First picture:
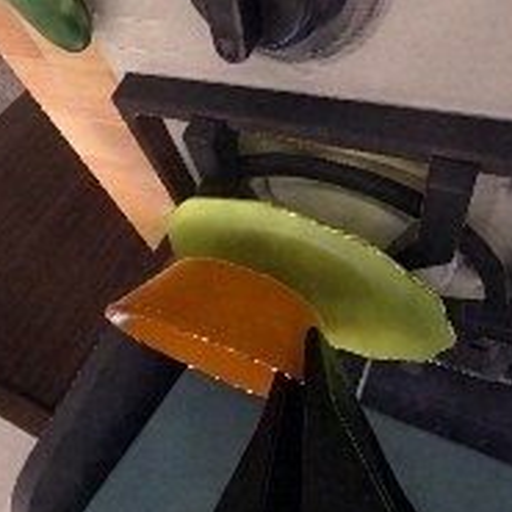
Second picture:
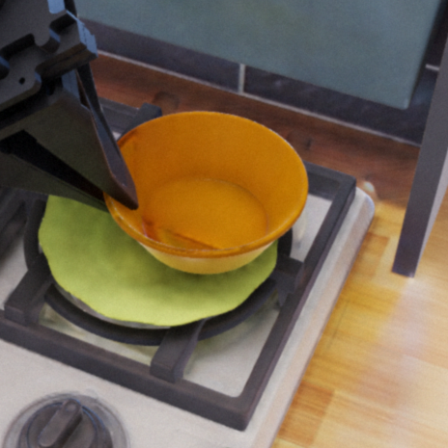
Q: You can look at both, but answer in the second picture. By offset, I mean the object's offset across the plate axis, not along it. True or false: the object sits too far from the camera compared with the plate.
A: False

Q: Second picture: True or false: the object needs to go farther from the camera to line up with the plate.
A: True

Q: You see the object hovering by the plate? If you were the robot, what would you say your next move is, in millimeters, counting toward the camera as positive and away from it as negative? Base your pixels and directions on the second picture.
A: -5.5 mm

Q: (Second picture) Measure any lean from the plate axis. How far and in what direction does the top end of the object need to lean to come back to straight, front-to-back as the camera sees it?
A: 4° toward the camera

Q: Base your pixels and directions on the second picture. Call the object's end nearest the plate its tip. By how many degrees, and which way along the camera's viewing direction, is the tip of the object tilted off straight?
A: 4° toward the camera

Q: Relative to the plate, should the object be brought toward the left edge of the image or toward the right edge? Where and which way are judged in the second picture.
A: It should be brought toward the left edge.

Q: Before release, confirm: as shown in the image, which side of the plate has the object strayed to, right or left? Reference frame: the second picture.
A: Right

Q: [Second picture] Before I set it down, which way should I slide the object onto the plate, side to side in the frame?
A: Left
